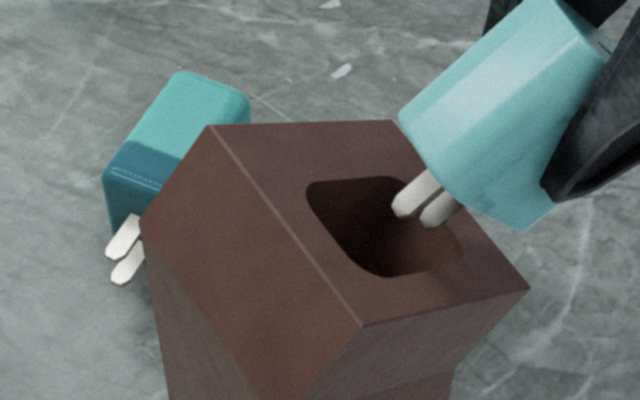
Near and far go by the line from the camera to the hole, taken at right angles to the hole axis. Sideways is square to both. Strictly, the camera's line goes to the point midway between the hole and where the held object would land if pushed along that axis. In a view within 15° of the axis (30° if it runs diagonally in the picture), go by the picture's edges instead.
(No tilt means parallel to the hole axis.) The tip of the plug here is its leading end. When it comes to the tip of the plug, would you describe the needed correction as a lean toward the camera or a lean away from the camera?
Away

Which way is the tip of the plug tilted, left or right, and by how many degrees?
Left, 9 degrees

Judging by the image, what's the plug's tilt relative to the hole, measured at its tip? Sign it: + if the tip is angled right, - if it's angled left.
-9°

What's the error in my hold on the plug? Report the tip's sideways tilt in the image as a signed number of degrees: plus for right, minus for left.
-9°

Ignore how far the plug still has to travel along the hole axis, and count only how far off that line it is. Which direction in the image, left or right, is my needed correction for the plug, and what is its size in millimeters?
Left, 3.1 mm

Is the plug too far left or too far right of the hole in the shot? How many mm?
Right, 3.1 mm

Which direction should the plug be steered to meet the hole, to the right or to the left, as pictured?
It should be steered to the left.
